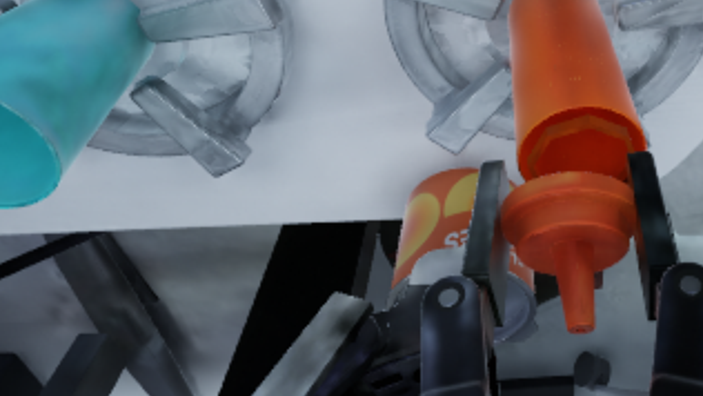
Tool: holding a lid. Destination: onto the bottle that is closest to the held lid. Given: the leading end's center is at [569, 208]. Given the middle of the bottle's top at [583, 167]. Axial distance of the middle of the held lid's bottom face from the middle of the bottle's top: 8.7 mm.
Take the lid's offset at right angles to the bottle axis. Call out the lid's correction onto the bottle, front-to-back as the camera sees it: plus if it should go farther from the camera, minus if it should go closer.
-5.1 mm

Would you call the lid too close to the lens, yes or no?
No

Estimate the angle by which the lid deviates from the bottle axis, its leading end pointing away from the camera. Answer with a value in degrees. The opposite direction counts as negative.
-13.0

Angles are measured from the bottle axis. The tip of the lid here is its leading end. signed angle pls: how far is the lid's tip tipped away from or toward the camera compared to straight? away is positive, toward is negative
-13.0°

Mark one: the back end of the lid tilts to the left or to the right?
left

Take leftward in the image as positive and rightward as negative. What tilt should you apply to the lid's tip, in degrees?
4.1°

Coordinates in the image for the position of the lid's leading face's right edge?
[638, 202]

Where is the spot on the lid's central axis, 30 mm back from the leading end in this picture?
[576, 329]

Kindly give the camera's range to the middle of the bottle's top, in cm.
15.3 cm

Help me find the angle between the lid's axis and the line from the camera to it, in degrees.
61.2 degrees

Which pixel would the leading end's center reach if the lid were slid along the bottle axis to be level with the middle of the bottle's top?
[566, 183]

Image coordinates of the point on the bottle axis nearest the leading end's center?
[588, 191]

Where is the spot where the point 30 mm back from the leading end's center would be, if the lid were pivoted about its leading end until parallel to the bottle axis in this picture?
[583, 314]
